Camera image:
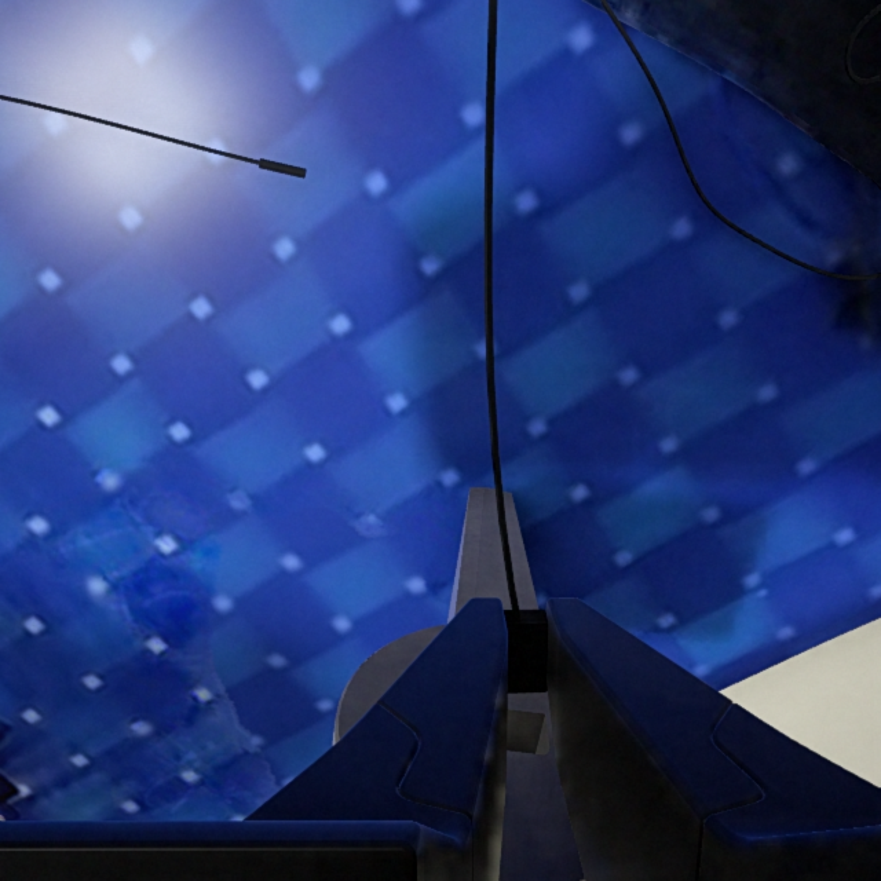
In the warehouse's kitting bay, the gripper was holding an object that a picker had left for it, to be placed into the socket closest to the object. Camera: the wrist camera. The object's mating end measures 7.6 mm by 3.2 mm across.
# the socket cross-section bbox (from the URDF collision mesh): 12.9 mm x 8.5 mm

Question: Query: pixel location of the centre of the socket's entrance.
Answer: (506, 729)
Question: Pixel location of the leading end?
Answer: (523, 687)
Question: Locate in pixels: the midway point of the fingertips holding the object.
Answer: (515, 636)
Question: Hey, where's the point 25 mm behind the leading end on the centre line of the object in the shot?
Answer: (526, 517)
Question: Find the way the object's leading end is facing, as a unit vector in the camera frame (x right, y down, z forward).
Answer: [0.02, 0.94, 0.33]
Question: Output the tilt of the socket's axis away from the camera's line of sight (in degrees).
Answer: 47
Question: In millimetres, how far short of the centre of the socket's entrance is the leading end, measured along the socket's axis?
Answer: 16.0 mm
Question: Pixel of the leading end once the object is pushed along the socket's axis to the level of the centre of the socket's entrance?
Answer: (503, 774)
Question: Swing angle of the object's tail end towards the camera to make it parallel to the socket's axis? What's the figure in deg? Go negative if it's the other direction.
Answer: +3
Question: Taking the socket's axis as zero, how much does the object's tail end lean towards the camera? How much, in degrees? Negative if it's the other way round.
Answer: -3
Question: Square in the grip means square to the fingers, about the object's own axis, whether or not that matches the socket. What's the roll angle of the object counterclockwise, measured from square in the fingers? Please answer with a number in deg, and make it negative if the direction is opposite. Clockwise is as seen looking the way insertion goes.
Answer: +2
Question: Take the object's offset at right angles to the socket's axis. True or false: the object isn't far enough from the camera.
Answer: True
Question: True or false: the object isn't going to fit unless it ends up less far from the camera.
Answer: False
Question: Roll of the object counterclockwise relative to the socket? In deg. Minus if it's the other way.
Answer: +2
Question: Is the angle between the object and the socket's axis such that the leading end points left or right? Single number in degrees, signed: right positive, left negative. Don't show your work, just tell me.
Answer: +10
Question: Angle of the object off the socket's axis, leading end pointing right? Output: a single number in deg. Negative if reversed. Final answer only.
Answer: +10
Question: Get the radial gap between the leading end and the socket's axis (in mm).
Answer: 8.7
